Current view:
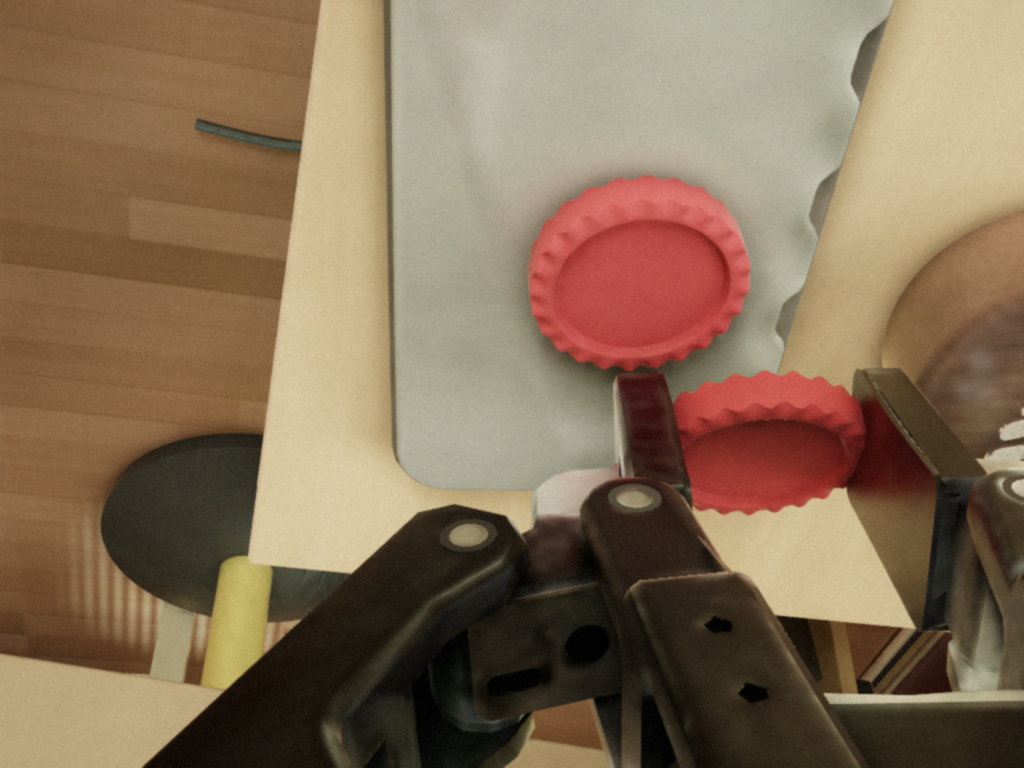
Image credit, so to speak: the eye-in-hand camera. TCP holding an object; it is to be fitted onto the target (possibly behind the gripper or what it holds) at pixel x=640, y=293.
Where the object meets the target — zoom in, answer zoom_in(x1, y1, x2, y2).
zoom_in(360, 70, 960, 670)
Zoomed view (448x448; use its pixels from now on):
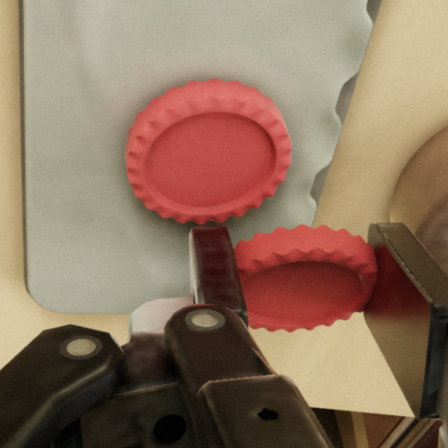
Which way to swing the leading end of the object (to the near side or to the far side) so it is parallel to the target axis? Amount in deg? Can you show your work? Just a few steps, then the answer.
Leading end at [293, 268]
10 mm back along its center line: [300, 312]
If it were straight, that would be at [304, 306]
The difference has a component of 5.6 px to the far side
At about 3.22 px/mm, that's 5.6 / 3.22 = 1.7 mm
Its back end leans asin(1.7 / 10) = 10° that way, so its leading end points to the near side
Answer: Far side, 10°
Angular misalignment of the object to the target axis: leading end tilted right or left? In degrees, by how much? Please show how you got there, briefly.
Leading end at [293, 268]
10 mm back along its center line: [300, 312]
If it were straight, that would be at [304, 306]
The difference has a component of 5.3 px left
At about 5.28 px/mm, that's 5.3 / 5.28 = 1.0 mm
Its back end leans asin(1.0 / 10) = 6° that way, so its leading end points right
Answer: Right, 6°
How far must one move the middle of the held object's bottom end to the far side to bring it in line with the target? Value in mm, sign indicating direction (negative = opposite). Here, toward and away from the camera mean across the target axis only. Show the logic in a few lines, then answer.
Leading end at [293, 268], target at [209, 166]
Gap along the axis ≈ 10.5 mm
Pushed straight on, it lands at [283, 231]
Its miss has a component of 80.5 px to the far side
Scale that way ≈ 3.57 px/mm
Offset = 80.5 / 3.57 = 22.5 mm
Answer: -22.5
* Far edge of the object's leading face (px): [302, 305]
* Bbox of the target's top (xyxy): [126, 98, 291, 226]
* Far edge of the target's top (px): [225, 223]
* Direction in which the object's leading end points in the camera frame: [0.00, -0.83, 0.56]
